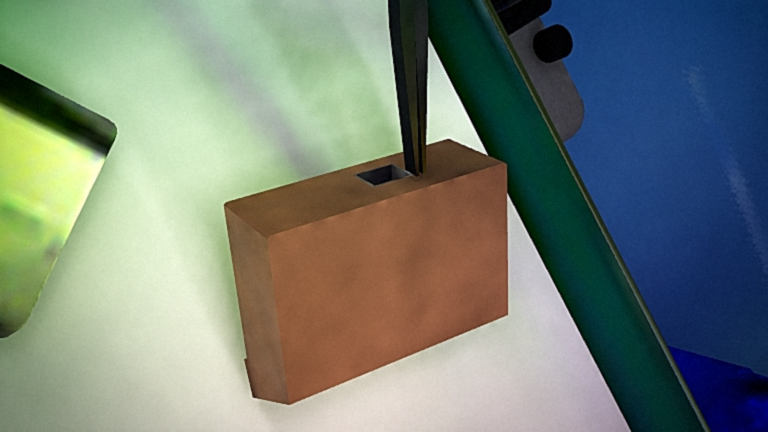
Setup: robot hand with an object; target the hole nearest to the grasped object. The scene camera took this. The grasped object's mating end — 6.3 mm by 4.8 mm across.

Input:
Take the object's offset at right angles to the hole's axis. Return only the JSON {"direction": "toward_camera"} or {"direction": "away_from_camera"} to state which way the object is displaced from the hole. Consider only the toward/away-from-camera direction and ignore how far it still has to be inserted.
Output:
{"direction": "toward_camera"}
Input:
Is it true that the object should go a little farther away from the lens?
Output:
Yes
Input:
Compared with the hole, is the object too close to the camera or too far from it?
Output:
Too close
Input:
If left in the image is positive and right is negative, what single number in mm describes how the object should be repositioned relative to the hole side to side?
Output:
+8.0 mm
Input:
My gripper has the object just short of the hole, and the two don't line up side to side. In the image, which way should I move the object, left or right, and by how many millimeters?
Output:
Left, 8.0 mm
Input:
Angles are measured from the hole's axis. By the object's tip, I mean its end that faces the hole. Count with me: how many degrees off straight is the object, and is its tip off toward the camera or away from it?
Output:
4 degrees, away from the camera.
